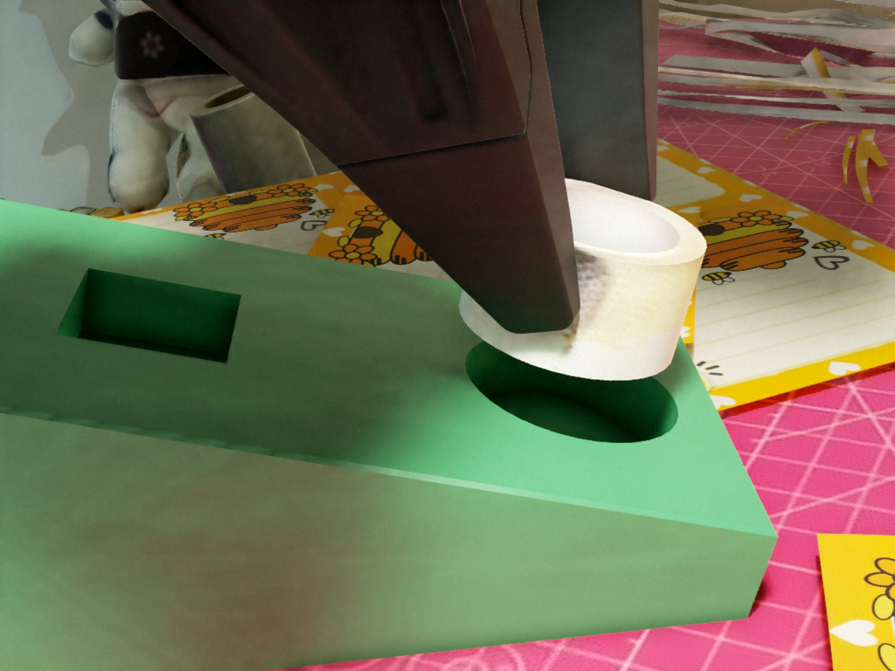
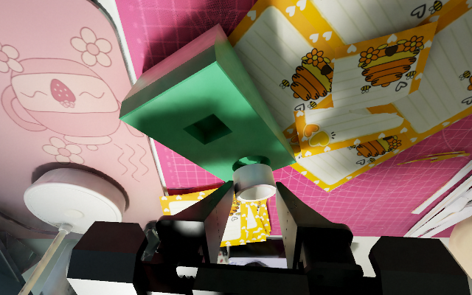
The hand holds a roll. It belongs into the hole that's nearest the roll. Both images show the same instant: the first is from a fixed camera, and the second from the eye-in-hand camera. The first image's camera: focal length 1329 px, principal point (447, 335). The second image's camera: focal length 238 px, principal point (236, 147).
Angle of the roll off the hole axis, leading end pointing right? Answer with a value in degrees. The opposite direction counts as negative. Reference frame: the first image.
1

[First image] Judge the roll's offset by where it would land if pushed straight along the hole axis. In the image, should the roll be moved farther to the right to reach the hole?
Yes
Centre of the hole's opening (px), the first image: (571, 385)
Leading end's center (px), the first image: (566, 327)
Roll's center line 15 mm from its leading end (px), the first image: (589, 240)
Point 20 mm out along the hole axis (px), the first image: (604, 272)
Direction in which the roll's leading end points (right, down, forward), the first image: [-0.20, 0.89, 0.41]
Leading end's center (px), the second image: (252, 173)
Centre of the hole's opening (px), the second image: (251, 165)
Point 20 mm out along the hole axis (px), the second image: (255, 186)
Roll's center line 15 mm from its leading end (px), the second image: (255, 189)
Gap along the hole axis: 9.6 mm
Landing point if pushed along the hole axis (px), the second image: (250, 164)
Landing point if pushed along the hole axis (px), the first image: (551, 380)

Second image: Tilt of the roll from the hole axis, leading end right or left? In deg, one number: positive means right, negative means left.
0

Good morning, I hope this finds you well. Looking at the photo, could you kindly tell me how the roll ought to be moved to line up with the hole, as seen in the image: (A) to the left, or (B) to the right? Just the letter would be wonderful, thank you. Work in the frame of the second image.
B

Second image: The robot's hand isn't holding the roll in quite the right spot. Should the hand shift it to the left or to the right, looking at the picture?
It should shift it to the right.

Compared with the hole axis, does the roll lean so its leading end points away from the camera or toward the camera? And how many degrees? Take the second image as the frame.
Away, 1°

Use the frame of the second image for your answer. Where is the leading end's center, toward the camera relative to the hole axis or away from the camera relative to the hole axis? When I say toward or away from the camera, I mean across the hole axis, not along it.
Toward
